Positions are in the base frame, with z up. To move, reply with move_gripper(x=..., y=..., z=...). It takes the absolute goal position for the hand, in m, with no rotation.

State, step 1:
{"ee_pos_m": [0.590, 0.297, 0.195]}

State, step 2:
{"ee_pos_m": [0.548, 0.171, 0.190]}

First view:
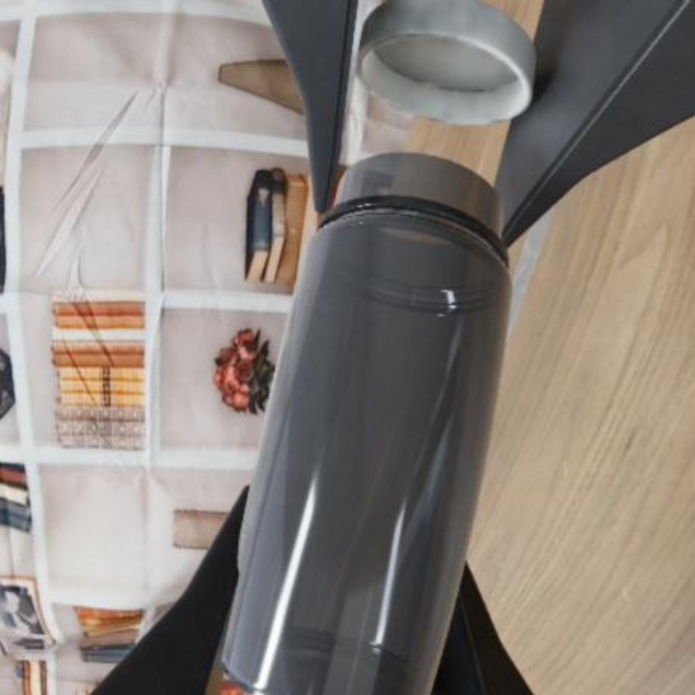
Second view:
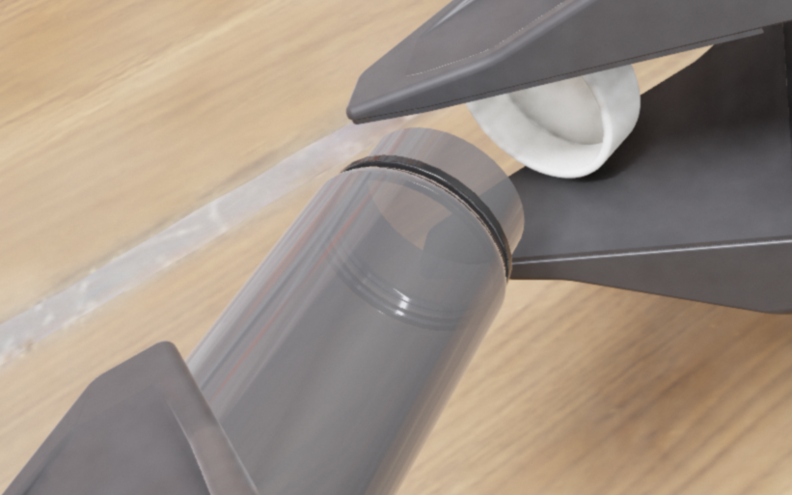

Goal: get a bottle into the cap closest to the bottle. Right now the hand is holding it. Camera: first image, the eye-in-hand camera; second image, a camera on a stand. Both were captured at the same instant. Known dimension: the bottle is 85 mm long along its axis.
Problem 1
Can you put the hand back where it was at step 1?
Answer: move_gripper(x=0.590, y=0.297, z=0.195)

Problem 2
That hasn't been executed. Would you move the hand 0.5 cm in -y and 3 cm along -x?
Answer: move_gripper(x=0.518, y=0.166, z=0.190)
